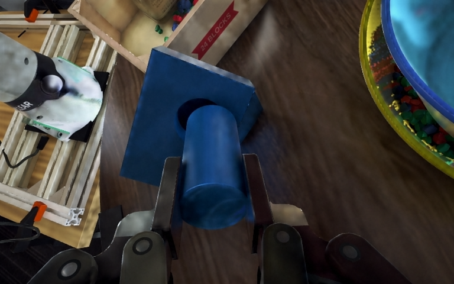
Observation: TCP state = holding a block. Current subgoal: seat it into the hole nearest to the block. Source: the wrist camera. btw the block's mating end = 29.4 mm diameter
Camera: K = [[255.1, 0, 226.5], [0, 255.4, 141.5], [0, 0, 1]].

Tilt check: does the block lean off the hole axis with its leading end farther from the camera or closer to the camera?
Closer
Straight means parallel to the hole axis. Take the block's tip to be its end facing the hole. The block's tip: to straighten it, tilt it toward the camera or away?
Away, by 14°.
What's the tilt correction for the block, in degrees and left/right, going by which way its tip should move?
2° right
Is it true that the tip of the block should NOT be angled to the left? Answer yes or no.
yes
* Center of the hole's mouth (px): (200, 123)
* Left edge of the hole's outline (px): (174, 121)
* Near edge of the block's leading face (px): (213, 104)
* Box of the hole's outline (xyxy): [174, 98, 225, 146]
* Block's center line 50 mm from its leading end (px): (213, 190)
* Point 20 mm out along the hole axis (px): (198, 136)
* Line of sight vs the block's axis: 34°
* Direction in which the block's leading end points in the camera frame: [-0.06, -0.61, 0.79]
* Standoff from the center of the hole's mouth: 4.1 mm
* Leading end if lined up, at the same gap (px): (199, 125)
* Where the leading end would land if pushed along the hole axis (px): (211, 124)
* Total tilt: 14°
